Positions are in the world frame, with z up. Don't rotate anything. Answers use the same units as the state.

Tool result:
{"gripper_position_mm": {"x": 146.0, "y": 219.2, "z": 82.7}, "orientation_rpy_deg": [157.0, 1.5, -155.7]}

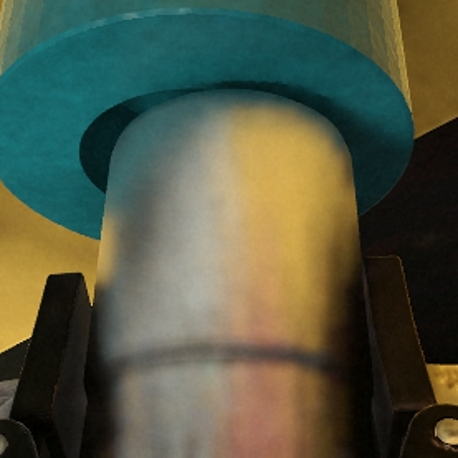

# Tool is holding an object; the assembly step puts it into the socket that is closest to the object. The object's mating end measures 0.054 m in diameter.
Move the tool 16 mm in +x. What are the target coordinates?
{"x": 162.0, "y": 219.2, "z": 82.7}

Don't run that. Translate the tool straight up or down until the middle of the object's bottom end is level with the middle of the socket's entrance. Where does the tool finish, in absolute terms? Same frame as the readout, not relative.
{"x": 146.0, "y": 219.2, "z": 80.4}
